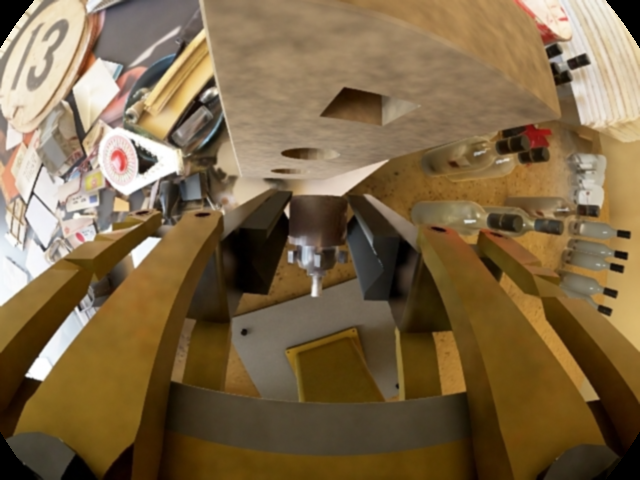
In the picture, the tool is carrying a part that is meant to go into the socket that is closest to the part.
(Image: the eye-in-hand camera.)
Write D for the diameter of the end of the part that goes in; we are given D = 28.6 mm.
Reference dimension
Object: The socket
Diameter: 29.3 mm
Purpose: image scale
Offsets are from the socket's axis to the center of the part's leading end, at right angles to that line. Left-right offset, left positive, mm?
-4.9 mm
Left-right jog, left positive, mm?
4.9 mm
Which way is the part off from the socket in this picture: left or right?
right
